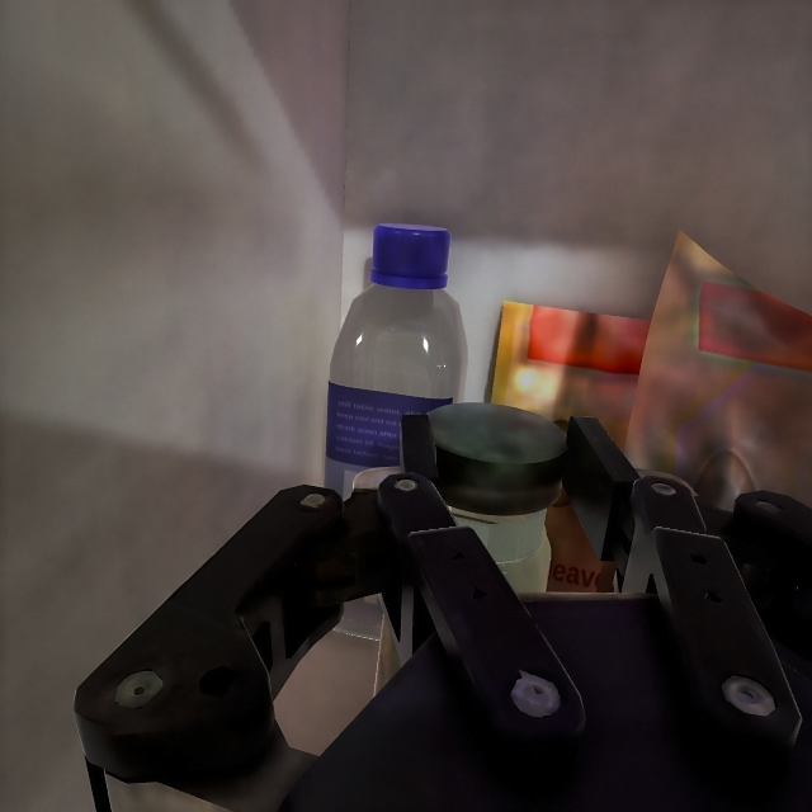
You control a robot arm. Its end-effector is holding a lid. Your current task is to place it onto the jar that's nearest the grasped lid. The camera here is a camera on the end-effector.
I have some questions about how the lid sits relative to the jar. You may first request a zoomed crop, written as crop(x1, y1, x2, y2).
crop(350, 350, 610, 610)
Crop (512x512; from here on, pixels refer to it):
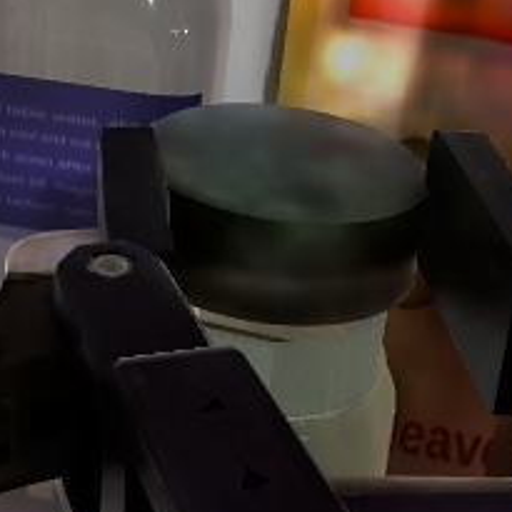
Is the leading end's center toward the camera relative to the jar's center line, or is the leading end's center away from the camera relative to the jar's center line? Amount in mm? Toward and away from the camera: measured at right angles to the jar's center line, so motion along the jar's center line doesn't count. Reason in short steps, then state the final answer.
Leading end at (266, 250), jar at (263, 279)
Gap along the axis ≈ 6.1 mm
Pushed straight on, it lands at (262, 285)
Its miss has a component of 6.1 px toward the camera
Scale that way ≈ 3.05 px/mm
Offset = 6.1 / 3.05 = 2.0 mm
Answer: Toward, 2.0 mm
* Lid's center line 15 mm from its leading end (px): (279, 159)
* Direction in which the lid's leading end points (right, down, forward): [-0.08, 0.94, 0.34]
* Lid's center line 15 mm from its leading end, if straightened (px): (278, 159)
